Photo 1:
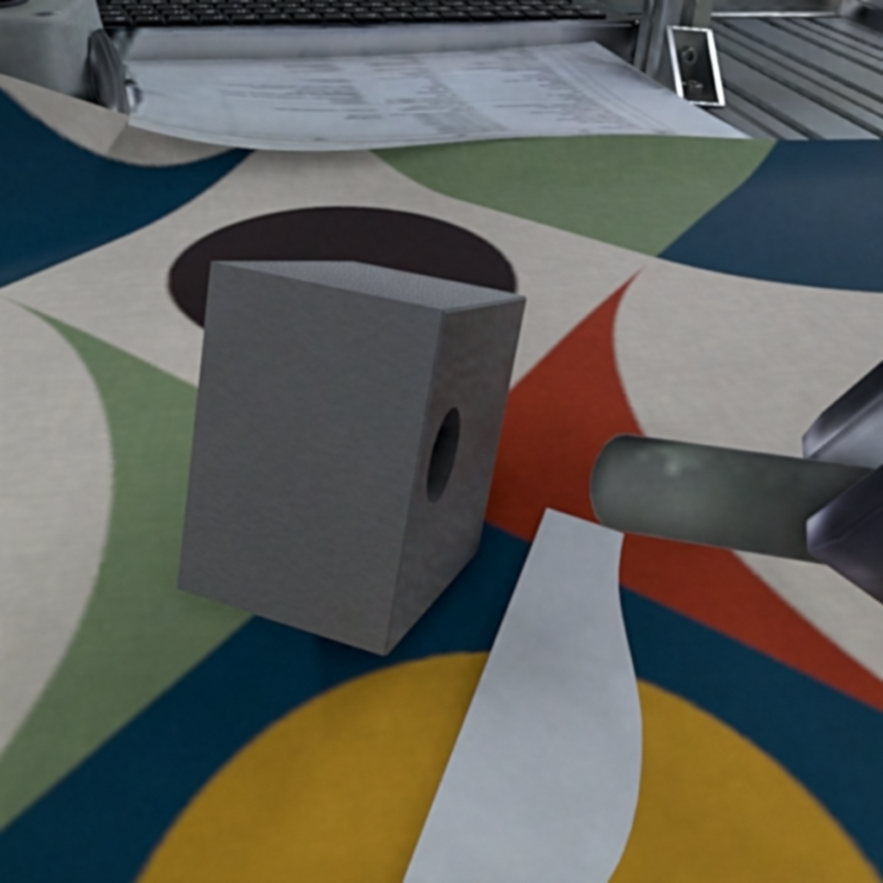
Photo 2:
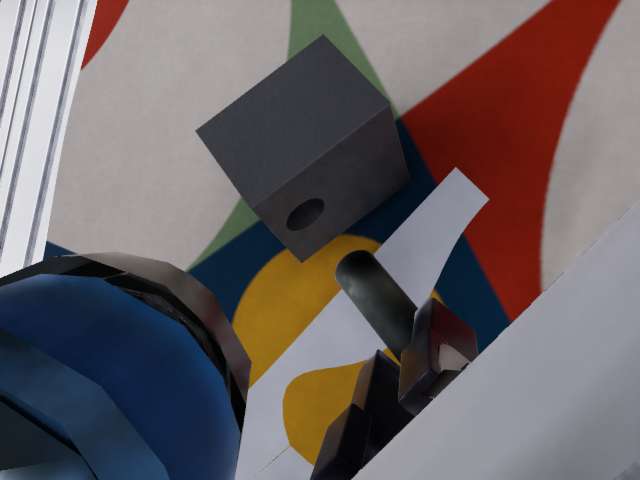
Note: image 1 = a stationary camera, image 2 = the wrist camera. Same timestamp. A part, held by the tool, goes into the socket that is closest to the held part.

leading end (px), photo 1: x=590, y=477
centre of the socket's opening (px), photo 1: x=443, y=455
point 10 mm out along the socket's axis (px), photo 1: x=499, y=469
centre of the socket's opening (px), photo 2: x=305, y=214
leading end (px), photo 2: x=347, y=259
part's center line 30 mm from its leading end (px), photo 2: x=399, y=323
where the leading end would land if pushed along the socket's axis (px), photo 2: x=308, y=209
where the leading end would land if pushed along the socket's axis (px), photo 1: x=449, y=442
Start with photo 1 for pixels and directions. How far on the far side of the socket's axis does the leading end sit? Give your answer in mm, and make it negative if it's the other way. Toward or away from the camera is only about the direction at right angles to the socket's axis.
1.5
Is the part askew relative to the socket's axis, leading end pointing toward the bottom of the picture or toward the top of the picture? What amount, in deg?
down, 5°
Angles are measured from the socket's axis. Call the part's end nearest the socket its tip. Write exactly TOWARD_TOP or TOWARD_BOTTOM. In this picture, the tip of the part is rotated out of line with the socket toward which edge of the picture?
TOWARD_BOTTOM
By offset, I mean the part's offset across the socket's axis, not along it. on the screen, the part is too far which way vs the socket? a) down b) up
b
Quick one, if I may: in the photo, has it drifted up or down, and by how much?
Up, 2.4 mm
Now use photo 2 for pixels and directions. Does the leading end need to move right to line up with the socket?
no
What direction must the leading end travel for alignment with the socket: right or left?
left
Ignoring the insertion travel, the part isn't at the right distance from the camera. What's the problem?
It's too close to the camera.
